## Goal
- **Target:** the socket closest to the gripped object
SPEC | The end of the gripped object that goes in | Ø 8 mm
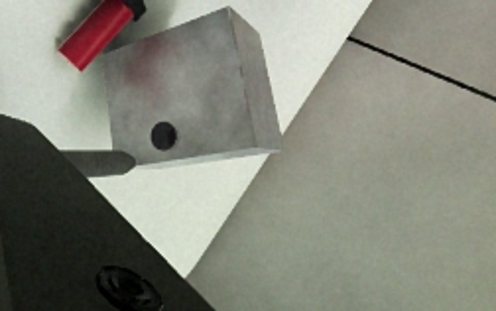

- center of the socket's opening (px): (163, 136)
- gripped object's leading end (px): (130, 162)
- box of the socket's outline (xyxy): [150, 121, 176, 150]
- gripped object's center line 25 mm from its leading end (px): (80, 164)
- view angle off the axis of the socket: 29°
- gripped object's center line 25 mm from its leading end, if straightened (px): (81, 161)
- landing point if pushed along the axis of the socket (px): (160, 162)
